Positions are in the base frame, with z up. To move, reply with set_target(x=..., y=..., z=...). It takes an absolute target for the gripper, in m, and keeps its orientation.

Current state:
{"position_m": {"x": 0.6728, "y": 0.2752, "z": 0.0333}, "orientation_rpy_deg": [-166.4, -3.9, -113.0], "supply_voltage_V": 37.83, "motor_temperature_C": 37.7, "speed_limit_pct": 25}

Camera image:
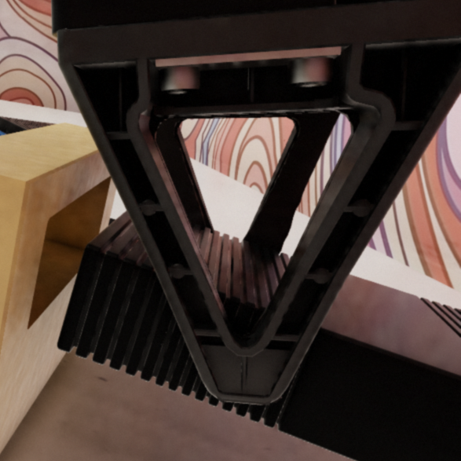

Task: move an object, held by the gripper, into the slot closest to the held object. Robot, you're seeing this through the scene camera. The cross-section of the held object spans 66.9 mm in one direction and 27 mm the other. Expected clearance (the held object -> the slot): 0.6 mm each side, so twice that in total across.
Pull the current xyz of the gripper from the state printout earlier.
{"x": 0.6728, "y": 0.2752, "z": 0.0333}
